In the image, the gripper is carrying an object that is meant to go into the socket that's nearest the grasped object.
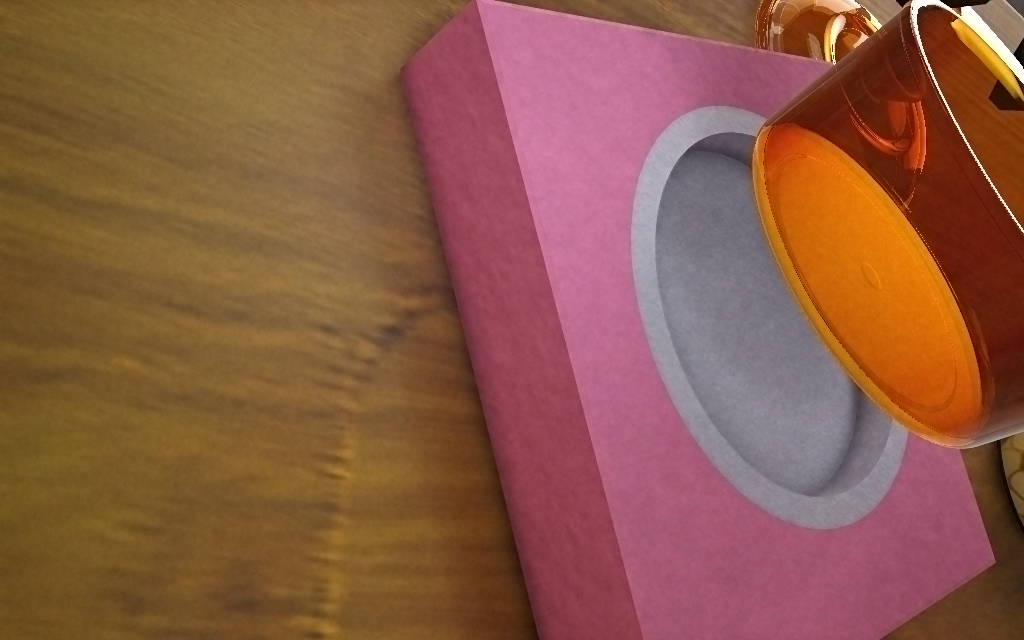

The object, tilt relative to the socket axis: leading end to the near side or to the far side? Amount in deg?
Near side, 7°
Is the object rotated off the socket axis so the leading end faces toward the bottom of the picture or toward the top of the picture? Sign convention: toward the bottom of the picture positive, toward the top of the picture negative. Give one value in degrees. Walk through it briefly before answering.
Leading end at (868, 276)
30 mm back along its center line: (1004, 202)
If it were straight, that would be at (1011, 228)
The difference has a component of 27.1 px toward the top of the picture
At about 5.21 px/mm, that's 27.1 / 5.21 = 5.2 mm
Its rear end leans asin(5.2 / 30) = 10° that way, so its leading end points toward the bottom of the picture
Answer: 10
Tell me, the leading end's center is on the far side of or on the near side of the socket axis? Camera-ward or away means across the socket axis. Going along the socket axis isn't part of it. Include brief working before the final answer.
Leading end at (868, 276), socket at (788, 306)
Gap along the axis ≈ 16.8 mm
Pushed straight in, it lands at (802, 299)
Its miss has a component of 16.1 px to the far side
Scale that way ≈ 2.41 px/mm
Offset = 16.1 / 2.41 = 6.7 mm
Answer: Far side
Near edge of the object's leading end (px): (789, 298)
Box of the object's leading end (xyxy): [746, 124, 978, 449]
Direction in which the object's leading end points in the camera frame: [-0.62, 0.45, 0.64]
